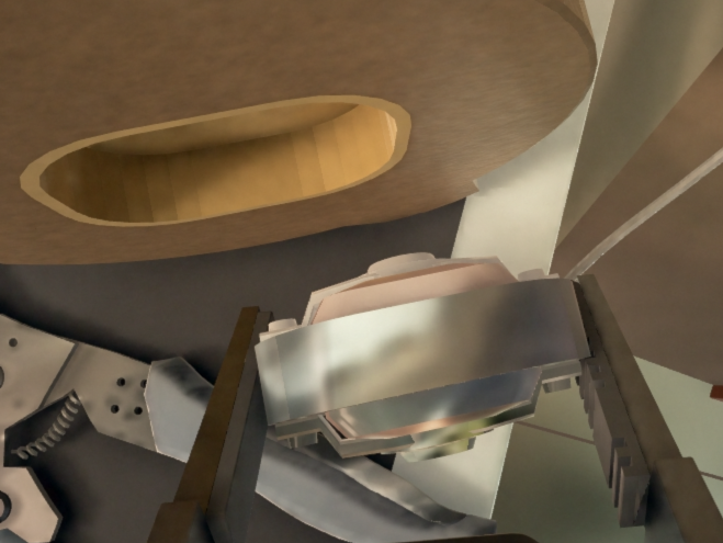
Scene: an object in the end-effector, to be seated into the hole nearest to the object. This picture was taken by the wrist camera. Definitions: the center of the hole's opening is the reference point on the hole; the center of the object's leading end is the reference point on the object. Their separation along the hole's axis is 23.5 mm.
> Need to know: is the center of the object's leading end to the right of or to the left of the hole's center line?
Right
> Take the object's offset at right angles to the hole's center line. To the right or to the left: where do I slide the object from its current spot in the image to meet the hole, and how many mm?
To the left, 28.4 mm
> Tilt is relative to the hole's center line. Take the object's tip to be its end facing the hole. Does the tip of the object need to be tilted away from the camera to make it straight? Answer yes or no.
no
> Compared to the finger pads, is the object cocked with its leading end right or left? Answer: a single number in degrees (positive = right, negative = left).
-7
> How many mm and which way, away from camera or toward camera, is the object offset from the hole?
3.0 mm away from the camera.
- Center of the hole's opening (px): (233, 171)
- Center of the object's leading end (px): (400, 262)
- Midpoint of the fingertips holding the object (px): (419, 316)
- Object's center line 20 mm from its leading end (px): (421, 360)
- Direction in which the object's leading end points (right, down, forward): [-0.21, -0.97, 0.16]
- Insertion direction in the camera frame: [-0.21, -0.97, 0.12]
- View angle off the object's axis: 79 deg
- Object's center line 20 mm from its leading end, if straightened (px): (422, 360)
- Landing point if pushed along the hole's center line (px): (376, 150)
